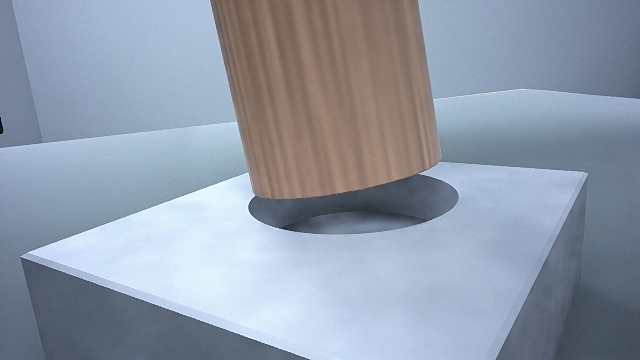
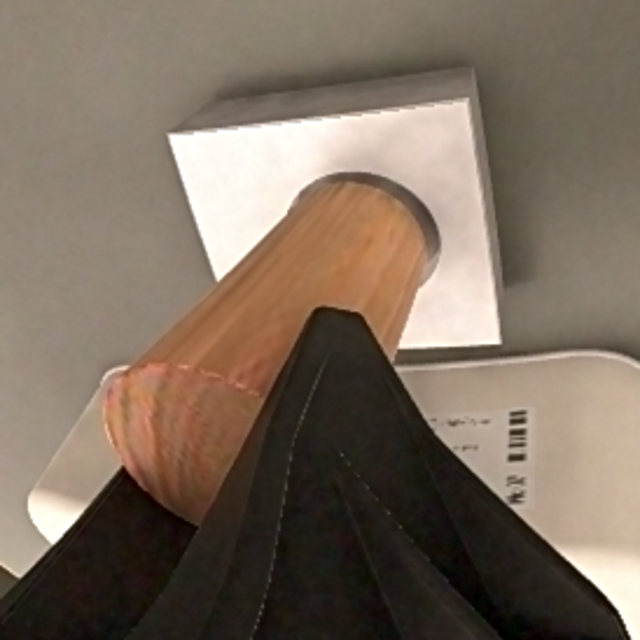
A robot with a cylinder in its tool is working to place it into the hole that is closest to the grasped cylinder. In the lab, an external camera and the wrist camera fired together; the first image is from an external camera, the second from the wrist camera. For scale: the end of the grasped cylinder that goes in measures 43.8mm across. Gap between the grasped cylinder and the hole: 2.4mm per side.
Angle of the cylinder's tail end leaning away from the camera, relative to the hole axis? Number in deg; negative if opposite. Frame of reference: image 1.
5
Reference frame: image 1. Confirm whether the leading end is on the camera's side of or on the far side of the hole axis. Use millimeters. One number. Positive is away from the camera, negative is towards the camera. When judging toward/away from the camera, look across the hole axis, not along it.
-0.4
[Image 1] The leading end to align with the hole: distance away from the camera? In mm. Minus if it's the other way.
0.4
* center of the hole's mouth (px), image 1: (351, 195)
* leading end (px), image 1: (346, 173)
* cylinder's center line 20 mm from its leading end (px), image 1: (330, 86)
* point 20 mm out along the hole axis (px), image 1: (347, 111)
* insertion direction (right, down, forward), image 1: [0.07, 0.96, 0.26]
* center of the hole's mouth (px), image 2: (360, 241)
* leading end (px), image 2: (353, 250)
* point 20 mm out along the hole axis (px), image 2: (344, 280)
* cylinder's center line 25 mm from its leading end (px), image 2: (328, 290)
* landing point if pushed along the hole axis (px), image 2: (357, 240)
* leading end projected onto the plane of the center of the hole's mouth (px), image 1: (347, 196)
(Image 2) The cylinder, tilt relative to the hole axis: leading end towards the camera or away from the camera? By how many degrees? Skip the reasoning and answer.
7 deg away
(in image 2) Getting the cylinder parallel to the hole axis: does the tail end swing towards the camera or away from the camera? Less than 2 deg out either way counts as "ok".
away
